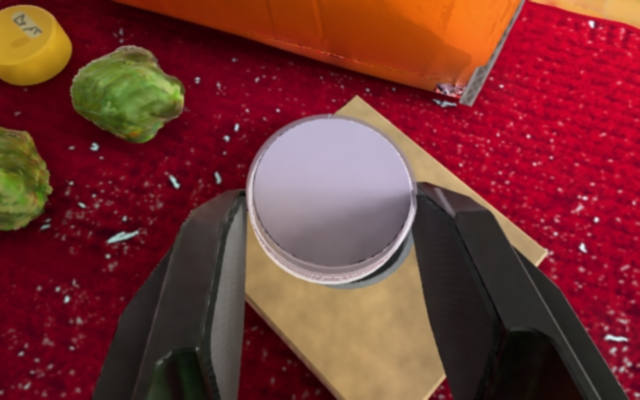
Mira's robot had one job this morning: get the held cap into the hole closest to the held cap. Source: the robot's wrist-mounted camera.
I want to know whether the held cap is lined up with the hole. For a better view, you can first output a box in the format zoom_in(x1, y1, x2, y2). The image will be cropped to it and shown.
zoom_in(140, 40, 500, 400)
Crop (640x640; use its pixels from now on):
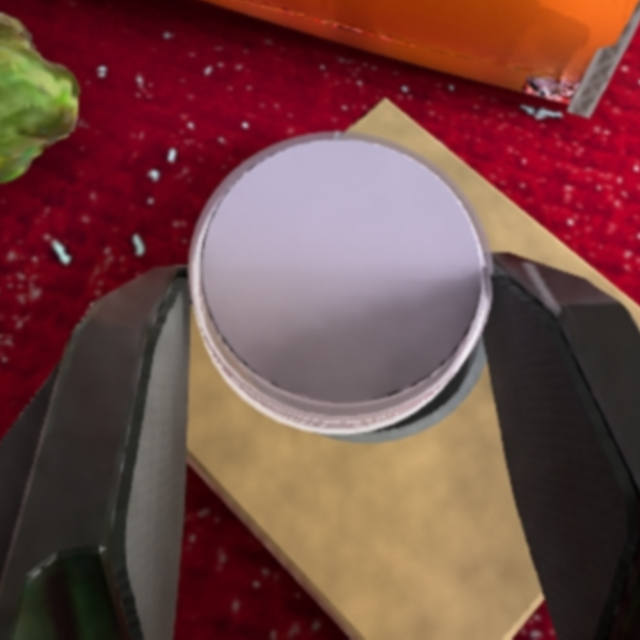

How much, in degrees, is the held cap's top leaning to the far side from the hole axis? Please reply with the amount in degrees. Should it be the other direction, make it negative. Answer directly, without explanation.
-3

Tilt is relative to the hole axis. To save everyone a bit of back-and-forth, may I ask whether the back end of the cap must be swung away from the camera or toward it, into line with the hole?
Away

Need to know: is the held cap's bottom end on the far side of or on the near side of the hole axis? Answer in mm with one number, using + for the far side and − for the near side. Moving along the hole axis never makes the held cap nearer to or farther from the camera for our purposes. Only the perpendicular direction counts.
-9

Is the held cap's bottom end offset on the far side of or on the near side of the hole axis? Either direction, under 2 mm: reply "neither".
Near side
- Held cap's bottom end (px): (335, 298)
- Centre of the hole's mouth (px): (363, 315)
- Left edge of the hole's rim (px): (248, 295)
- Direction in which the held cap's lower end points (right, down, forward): [-0.04, 0.34, 0.94]
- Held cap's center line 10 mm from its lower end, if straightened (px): (339, 268)
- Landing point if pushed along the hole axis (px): (328, 360)
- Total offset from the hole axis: 10 mm
